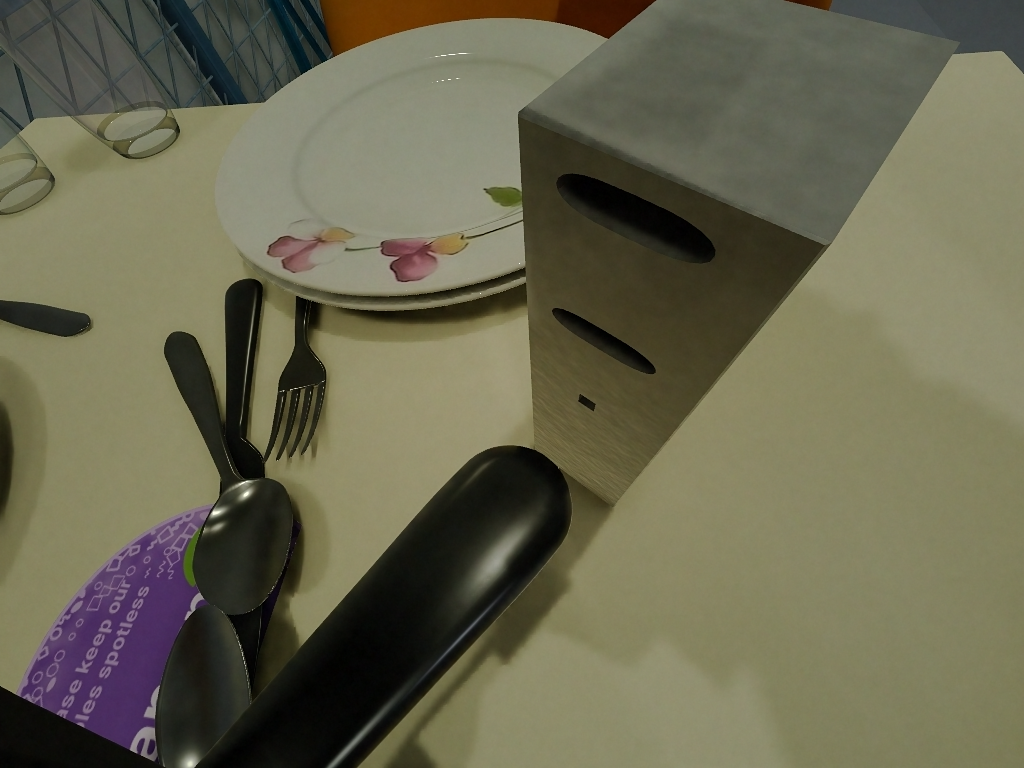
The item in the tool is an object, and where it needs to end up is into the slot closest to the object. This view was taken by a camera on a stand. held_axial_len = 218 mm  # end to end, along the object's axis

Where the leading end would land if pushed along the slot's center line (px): (621, 365)
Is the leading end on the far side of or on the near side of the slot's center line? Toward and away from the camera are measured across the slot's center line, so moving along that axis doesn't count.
Far side
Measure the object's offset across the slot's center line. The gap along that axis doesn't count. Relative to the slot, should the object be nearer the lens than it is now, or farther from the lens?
Nearer
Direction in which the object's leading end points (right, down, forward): [0.65, -0.64, 0.41]
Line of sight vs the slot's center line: 59°
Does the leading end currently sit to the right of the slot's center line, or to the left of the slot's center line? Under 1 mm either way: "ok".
Right
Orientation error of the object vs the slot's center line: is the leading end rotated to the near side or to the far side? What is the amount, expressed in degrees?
Far side, 6°
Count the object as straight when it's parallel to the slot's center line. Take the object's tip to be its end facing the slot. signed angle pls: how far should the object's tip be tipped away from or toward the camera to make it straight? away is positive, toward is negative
-6°
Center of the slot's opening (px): (601, 340)
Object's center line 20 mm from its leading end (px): (471, 547)
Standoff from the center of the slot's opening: 24.0 mm
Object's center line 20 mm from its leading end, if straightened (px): (475, 551)
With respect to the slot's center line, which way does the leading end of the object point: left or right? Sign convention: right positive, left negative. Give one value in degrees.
+3
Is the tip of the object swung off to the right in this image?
Yes.
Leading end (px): (548, 458)
